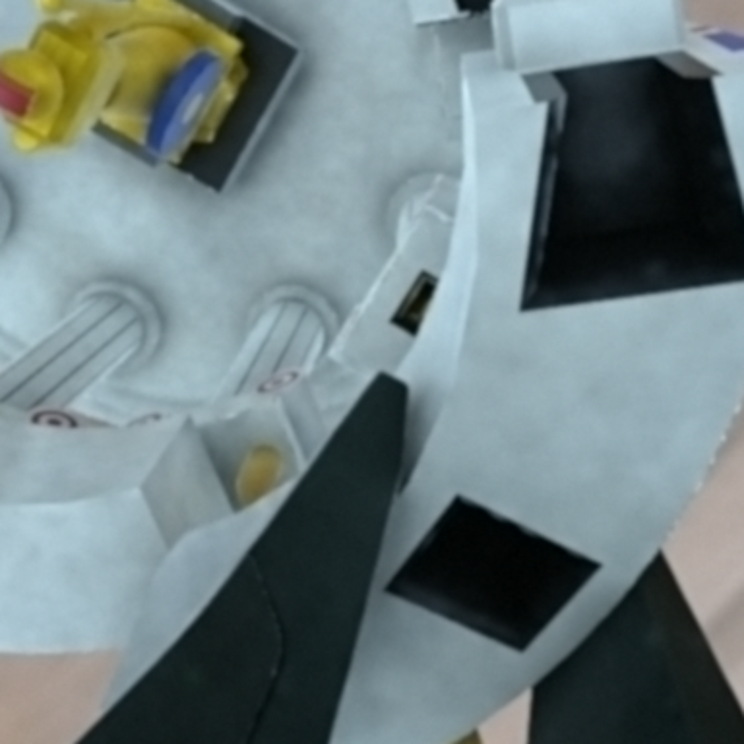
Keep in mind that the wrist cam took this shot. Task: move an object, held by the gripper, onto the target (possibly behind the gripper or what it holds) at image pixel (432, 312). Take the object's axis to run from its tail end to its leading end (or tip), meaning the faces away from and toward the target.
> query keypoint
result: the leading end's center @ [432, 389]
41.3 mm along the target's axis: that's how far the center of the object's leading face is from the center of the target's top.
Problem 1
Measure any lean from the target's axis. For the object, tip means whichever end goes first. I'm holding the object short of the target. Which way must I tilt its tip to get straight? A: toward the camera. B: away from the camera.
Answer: B

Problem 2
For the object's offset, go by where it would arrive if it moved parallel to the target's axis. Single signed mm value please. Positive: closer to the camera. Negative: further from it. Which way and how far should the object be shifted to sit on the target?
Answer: -2.0

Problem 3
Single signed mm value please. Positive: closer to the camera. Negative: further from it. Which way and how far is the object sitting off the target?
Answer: 2.0

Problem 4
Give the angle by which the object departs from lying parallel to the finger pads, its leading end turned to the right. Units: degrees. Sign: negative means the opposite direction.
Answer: 1

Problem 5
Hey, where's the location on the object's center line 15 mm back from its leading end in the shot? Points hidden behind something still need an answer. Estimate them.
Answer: [433, 457]

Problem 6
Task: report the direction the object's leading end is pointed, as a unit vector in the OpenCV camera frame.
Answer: [0.00, -0.42, 0.91]

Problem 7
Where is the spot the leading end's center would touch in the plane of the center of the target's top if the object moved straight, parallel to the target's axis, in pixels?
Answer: [433, 301]

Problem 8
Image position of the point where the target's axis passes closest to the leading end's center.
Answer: [432, 403]

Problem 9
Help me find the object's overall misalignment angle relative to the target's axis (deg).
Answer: 10
